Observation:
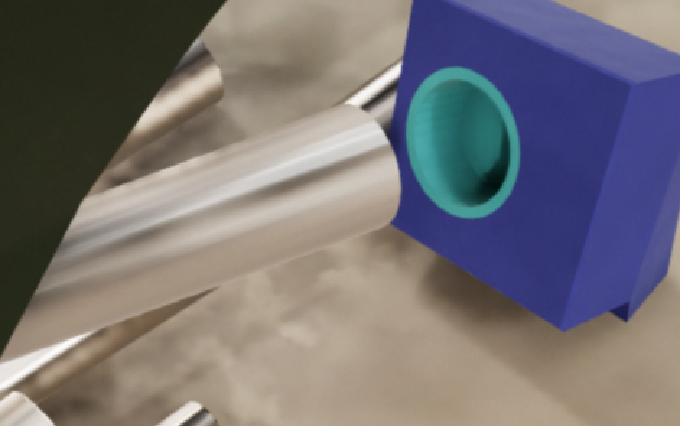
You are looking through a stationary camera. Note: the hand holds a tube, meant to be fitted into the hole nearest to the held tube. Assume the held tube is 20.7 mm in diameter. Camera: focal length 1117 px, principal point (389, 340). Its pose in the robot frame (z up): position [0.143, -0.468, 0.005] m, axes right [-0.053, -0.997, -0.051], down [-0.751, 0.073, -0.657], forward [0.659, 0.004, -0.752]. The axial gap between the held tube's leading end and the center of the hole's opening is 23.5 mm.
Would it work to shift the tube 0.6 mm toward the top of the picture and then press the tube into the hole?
Not yet. That move goes the wrong way. Tilt the tube's rear end 4.5 degrees toward the top of the picture and 8.4 degrees toward the viewer, pivoting on its leading end. Move the tube 0.6 mm toward the bottom of the picture. Then push it straight in.
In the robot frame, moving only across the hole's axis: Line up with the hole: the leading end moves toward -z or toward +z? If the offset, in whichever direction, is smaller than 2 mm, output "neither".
neither
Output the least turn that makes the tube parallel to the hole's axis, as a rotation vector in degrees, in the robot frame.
[7, 5, 4]
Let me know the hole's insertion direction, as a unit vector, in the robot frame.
[0.61, -0.72, -0.34]
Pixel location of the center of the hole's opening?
(460, 144)
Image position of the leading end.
(361, 166)
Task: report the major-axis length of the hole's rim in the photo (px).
128
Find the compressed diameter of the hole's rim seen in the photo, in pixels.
93
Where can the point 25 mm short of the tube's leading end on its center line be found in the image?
(231, 213)
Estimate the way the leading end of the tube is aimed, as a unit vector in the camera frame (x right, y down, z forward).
[0.77, -0.37, 0.52]
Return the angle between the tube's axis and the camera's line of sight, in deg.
56.5
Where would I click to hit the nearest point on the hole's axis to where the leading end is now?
(364, 169)
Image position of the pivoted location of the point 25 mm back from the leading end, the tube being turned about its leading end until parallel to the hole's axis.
(239, 197)
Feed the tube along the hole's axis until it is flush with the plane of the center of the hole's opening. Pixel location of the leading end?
(457, 141)
